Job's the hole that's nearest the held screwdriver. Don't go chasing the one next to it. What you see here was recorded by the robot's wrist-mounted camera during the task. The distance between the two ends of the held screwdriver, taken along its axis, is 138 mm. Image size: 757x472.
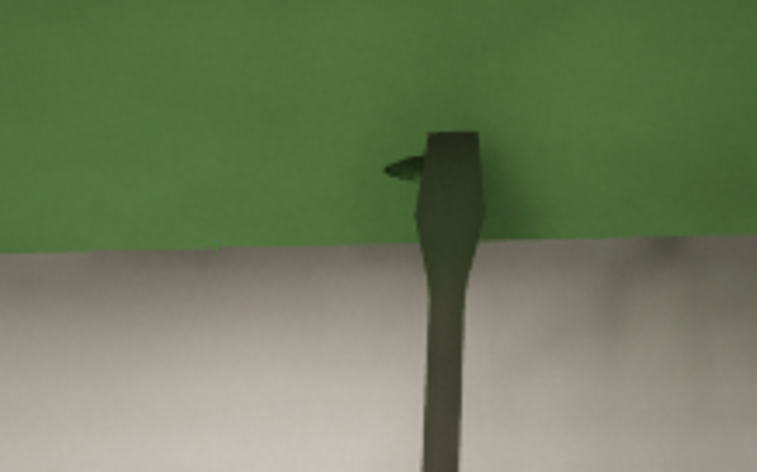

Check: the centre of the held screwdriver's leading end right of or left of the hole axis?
Right

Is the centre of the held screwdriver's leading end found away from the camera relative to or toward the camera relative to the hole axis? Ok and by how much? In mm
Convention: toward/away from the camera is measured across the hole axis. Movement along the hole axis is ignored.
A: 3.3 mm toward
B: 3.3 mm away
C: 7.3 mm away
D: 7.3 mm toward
D

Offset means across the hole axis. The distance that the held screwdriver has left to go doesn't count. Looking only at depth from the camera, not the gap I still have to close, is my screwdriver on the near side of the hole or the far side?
It's on the near side.

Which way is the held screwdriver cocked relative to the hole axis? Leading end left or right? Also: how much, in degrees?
Left, 1°
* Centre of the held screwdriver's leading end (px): (453, 132)
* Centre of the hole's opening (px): (422, 169)
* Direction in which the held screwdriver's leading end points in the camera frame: [0.04, -0.90, 0.43]
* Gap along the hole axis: 1.9 mm
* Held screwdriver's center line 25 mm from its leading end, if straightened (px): (436, 398)
